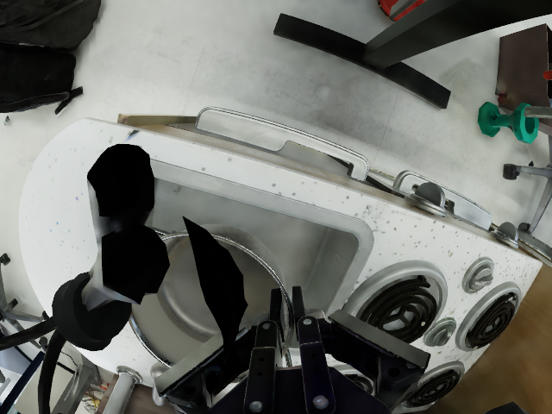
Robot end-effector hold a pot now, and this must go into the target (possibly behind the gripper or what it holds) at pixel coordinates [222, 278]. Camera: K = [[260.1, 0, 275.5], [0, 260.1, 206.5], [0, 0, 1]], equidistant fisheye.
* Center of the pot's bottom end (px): [220, 285]
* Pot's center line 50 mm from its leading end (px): [205, 312]
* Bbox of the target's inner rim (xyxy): [119, 168, 364, 350]
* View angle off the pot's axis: 28 deg
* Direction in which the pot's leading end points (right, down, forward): [0.03, -0.13, 0.99]
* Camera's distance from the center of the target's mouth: 25.4 cm
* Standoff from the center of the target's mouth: 14.2 mm
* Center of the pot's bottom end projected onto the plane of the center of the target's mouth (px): [222, 277]
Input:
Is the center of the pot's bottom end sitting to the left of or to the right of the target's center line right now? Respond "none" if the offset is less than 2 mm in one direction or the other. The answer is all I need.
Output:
none
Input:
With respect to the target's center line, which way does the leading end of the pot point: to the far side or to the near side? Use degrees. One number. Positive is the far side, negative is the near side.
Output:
+10
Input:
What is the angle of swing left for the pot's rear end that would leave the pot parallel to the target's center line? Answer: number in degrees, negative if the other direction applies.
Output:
-6
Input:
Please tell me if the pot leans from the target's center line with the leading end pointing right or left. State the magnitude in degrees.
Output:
Right, 6 deg
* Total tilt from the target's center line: 12 deg
